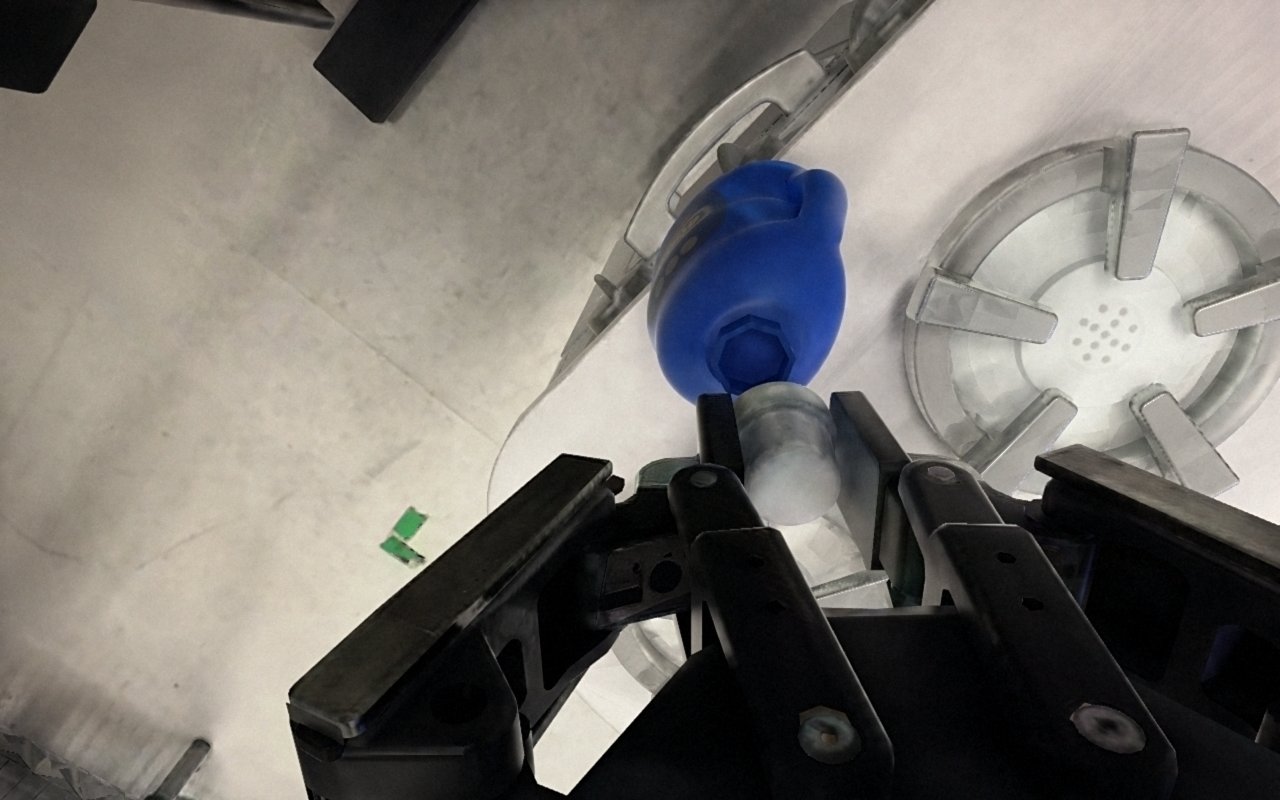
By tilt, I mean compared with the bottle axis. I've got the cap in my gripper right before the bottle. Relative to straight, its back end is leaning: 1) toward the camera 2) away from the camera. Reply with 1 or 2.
2
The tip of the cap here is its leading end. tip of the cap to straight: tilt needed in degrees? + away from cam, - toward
+6°
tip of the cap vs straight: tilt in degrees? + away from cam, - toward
-6°
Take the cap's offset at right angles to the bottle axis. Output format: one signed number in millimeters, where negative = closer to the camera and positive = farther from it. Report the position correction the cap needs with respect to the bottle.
-11.3
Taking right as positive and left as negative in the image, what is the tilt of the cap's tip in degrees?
-3°
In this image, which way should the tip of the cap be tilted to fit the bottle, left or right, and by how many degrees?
Right, 3 degrees
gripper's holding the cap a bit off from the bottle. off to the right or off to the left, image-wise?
to the right
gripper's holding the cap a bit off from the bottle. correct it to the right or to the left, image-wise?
to the left
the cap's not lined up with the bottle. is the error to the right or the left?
to the right
